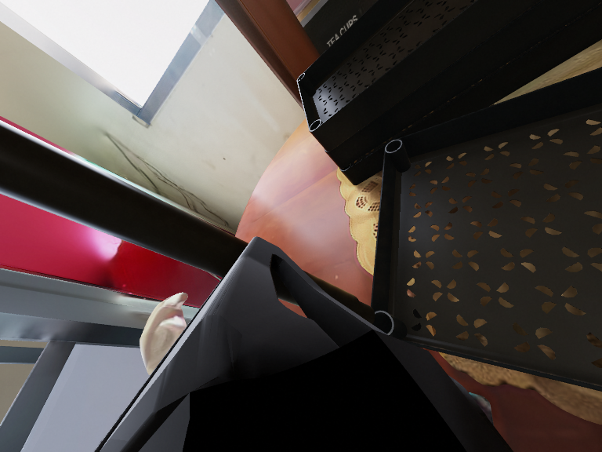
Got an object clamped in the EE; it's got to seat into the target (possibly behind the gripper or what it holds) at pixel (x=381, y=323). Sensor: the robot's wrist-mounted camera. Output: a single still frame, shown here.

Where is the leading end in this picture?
(366, 316)
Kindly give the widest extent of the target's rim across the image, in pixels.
22 px
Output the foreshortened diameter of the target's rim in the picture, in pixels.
19 px
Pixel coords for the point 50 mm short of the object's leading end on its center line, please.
(308, 291)
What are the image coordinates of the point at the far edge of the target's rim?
(372, 319)
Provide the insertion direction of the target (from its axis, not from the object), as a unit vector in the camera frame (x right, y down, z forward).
[0.62, 0.45, 0.65]
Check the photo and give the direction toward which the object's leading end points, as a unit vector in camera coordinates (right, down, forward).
[0.74, 0.47, 0.49]
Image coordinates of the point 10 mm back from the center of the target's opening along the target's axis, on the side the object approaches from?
(375, 321)
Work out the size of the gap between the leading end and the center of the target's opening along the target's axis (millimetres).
26.2 mm
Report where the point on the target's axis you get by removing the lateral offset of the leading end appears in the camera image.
(365, 317)
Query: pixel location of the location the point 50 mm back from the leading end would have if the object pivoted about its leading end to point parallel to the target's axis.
(322, 298)
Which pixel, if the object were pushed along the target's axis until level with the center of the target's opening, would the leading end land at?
(381, 322)
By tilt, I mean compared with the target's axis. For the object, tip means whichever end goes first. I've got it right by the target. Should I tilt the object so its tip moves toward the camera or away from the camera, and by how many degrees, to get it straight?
Tip away from the camera, 12°
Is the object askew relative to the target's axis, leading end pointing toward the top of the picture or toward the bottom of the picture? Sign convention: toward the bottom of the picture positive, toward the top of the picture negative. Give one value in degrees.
1
